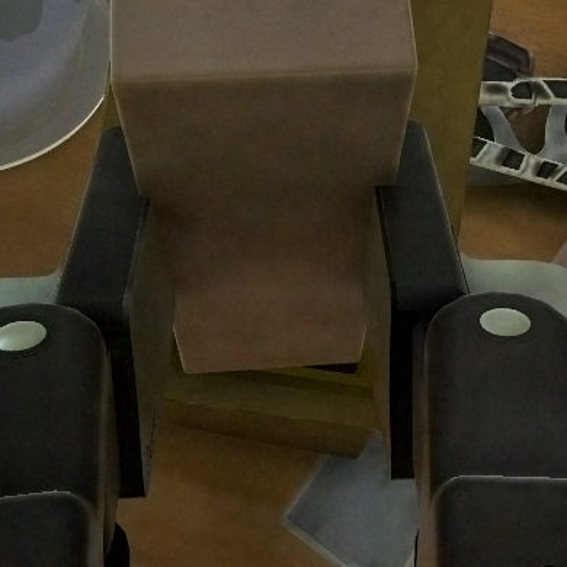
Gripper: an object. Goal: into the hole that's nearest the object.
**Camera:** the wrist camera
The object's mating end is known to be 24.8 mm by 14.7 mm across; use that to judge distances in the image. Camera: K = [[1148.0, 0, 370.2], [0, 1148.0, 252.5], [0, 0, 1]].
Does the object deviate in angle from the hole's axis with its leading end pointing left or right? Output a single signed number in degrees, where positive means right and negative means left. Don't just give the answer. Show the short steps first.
Leading end at [270, 320]
50 mm back along its center line: [264, 149]
If it were straight, that would be at [271, 326]
The difference has a component of 7.2 px left
At about 9.94 px/mm, that's 7.2 / 9.94 = 0.7 mm
Its back end leans asin(0.7 / 50) = 1° that way, so its leading end points right
=> +1
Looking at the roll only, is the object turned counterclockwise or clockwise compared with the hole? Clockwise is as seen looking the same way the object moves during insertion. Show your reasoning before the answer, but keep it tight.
Across its leading end, its midline runs from [182, 326] to [356, 315]
Matched to the hole, that would run from [183, 308] to [356, 332]
So it's rolled about 12° counterclockwise
=> Counterclockwise
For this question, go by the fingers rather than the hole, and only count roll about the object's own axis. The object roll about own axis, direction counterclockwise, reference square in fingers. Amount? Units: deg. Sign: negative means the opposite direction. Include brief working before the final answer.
Across its leading end, its midline runs from [182, 326] to [356, 315]
Square in the fingers, that would run from [182, 322] to [356, 318]
So it's rolled about 2° counterclockwise
=> +2
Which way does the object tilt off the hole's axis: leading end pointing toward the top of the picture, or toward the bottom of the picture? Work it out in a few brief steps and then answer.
Leading end at [270, 320]
50 mm back along its center line: [264, 149]
If it were straight, that would be at [271, 326]
The difference has a component of 179.1 px toward the top of the picture
At about 9.88 px/mm, that's 179.1 / 9.88 = 18.1 mm
Its back end leans asin(18.1 / 50) = 21° that way, so its leading end points toward the bottom of the picture
=> Down
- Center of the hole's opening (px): [290, 317]
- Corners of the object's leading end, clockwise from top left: [181, 278], [352, 268], [361, 363], [183, 375]
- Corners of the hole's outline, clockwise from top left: [208, 246], [389, 274], [372, 387], [190, 360]
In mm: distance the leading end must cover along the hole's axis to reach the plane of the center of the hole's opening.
Can't tell exactly when looking along the axis: roughly 0 to 13 mm. A side view would settle it.
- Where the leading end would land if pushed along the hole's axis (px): [270, 320]
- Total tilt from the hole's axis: 21°
